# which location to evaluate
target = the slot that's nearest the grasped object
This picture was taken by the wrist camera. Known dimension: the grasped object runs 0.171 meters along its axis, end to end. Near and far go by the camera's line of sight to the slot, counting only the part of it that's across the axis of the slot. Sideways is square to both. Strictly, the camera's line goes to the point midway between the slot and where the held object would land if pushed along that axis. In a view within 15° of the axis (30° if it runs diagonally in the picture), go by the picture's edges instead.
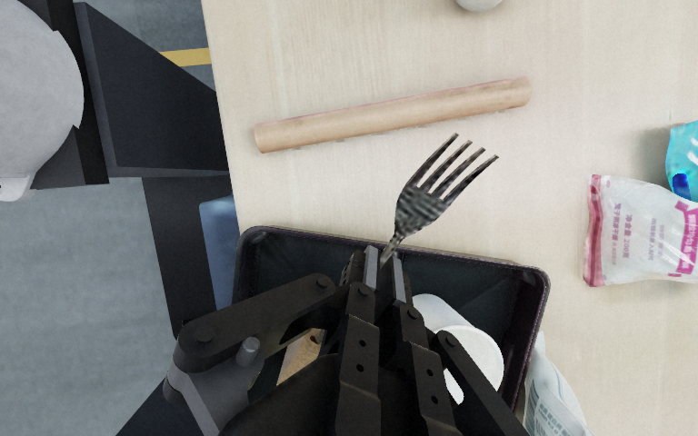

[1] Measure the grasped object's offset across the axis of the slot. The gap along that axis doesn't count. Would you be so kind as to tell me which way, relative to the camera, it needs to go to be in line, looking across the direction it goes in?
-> Away from the camera
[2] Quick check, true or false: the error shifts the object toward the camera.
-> True
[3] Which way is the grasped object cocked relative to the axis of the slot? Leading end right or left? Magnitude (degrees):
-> 2° left
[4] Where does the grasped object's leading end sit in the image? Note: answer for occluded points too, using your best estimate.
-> (318, 342)
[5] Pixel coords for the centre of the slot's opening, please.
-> (317, 341)
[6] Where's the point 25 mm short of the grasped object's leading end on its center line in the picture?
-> (332, 325)
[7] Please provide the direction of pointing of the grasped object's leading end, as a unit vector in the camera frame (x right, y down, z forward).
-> [-0.43, 0.72, 0.55]
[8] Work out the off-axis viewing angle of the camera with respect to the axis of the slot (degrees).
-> 34
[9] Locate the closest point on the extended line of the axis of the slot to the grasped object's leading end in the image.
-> (318, 339)
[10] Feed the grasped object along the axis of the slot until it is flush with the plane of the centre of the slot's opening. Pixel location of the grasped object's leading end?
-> (317, 344)
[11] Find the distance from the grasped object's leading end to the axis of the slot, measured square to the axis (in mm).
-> 2.5
